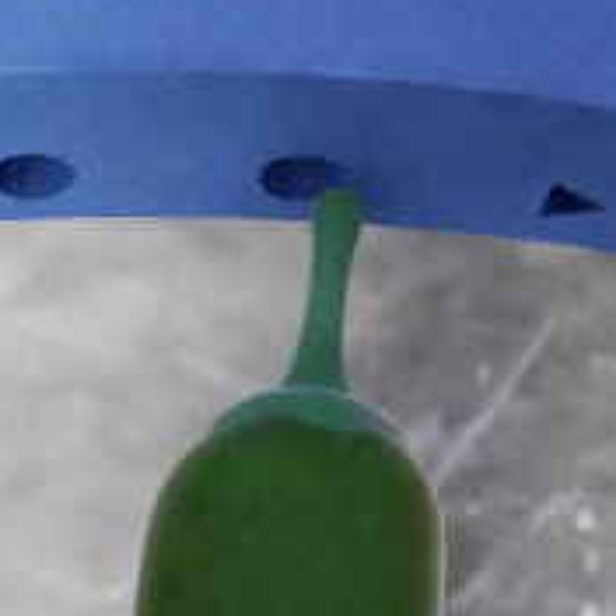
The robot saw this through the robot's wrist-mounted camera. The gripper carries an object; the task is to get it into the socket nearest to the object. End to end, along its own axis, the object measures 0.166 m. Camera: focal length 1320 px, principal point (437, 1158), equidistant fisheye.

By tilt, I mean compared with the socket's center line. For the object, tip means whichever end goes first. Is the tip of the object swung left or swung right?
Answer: It's swung right.

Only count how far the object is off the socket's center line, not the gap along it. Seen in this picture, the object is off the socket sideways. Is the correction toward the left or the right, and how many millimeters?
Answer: Toward the left, 3.8 mm
